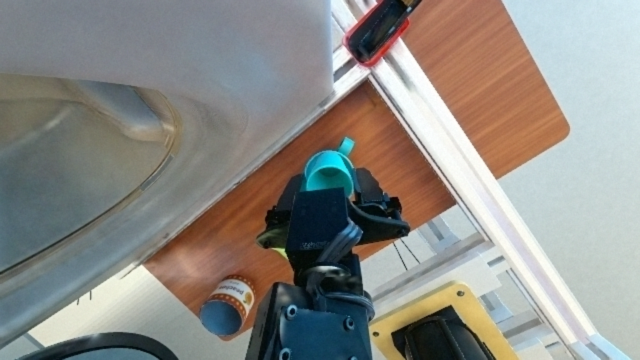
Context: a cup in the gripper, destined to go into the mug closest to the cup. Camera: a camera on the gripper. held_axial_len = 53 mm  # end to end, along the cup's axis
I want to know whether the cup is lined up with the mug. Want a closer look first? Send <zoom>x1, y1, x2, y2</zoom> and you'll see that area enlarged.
<zoom>250, 90, 390, 230</zoom>
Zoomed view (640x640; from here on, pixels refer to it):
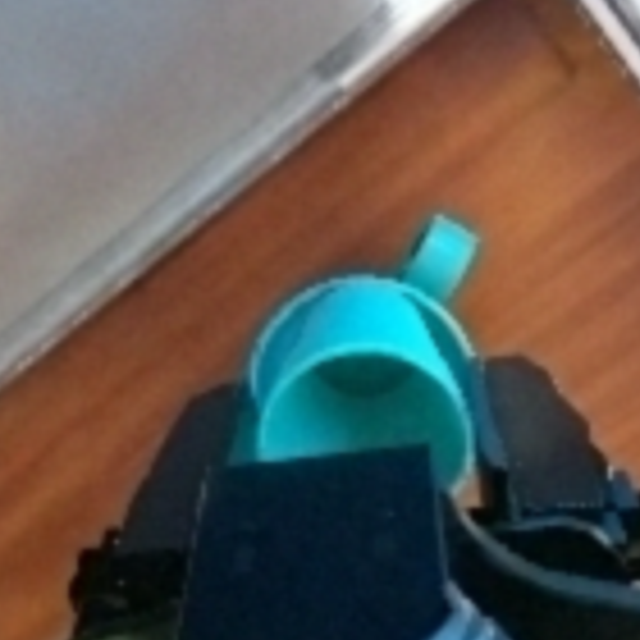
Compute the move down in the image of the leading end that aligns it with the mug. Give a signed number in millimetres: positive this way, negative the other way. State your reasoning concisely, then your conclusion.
Leading end at [364, 341], mug at [361, 394]
Gap along the axis ≈ 5.7 mm
Pushed straight in, it lands at [365, 337]
Its miss has a component of 56.6 px up in the image
Scale that way ≈ 3.94 px/mm
Offset = 56.6 / 3.94 = 14.4 mm
Final answer: 14.4
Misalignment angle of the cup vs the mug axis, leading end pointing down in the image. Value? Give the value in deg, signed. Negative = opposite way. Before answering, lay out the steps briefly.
Leading end at [364, 341]
50 mm back along its center line: [364, 439]
If it were straight, that would be at [354, 386]
The difference has a component of 54.3 px down in the image
At about 5.05 px/mm, that's 54.3 / 5.05 = 10.8 mm
Its rear end leans asin(10.8 / 50) = 12° that way, so its leading end points up in the image
Final answer: -12
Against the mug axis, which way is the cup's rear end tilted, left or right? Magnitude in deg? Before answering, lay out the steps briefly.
Leading end at [364, 341]
50 mm back along its center line: [364, 439]
If it were straight, that would be at [354, 386]
The difference has a component of 10.0 px right
At about 5.21 px/mm, that's 10.0 / 5.21 = 1.9 mm
Its rear end leans asin(1.9 / 50) = 2° that way, so its leading end points left
Final answer: 2 degrees right
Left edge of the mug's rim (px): [253, 392]
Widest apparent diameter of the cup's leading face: 125 px
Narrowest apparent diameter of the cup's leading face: 115 px
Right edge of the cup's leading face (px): [426, 341]
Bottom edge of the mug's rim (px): [360, 497]
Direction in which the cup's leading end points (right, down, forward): [0.04, -0.44, 0.90]
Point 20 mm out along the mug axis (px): [358, 413]
